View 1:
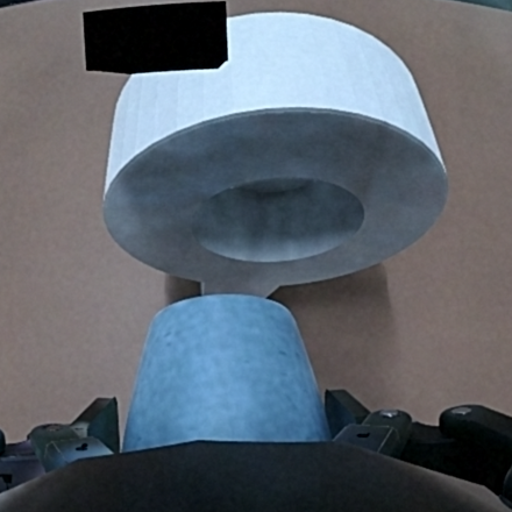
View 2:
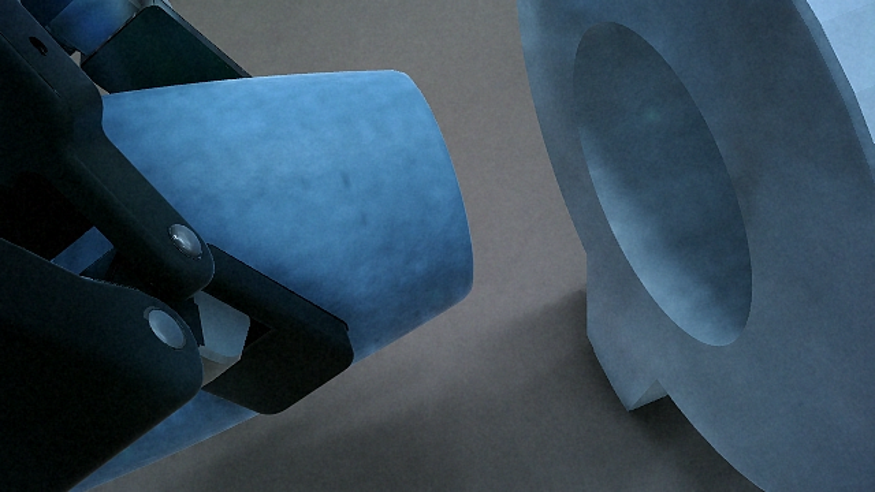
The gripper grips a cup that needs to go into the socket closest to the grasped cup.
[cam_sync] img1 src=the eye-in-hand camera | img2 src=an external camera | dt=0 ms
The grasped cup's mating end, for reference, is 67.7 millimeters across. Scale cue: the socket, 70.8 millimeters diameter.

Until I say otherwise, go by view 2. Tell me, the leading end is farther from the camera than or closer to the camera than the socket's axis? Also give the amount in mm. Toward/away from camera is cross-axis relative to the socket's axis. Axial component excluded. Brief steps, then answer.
View 2: leading end at [433, 185], socket at [648, 187]
View 1: leading end at [222, 324], socket at [278, 226]
Let g be the gap along the axis, d the offset away from view 2's camera, and s the offset downward in view 2
s ≈ -17.7 mm
In view 2 it looks 42.9 mm out along the axis: 0.94 g + 0.35 d + 0.02 s = 42.9
In view 1 it looks -23.3 mm across the axis (right is positive): -0.76 d + 0.65 s = -23.3
Solving: g = 40.2 mm, d = 15.5 mm
=> 15.5 mm farther

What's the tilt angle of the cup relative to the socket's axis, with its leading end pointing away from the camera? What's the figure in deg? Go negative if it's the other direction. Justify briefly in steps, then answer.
If it were straight, the cup would be seen about 84° from end-on
It's seen about 79° from end-on
Its back end leans 84 - 79 = 5° closer to the camera, so its leading end points farther from the camera
=> 5

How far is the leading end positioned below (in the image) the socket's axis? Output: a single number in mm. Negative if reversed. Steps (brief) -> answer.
Leading end at [433, 185], socket at [648, 187]
Gap along the axis ≈ 40.4 mm
Pushed straight in, it lands at [596, 121]
Its miss has a component of 80.4 px up in the image
Scale that way ≈ 4.55 px/mm
Offset = 80.4 / 4.55 = 17.7 mm
=> -17.7

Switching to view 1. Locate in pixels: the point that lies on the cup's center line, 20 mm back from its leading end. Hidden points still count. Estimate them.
[224, 375]

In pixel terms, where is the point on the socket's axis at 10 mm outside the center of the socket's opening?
[280, 248]

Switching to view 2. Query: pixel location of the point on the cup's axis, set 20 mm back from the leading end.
[348, 210]

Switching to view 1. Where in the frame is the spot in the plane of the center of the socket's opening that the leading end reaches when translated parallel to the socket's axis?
[220, 227]
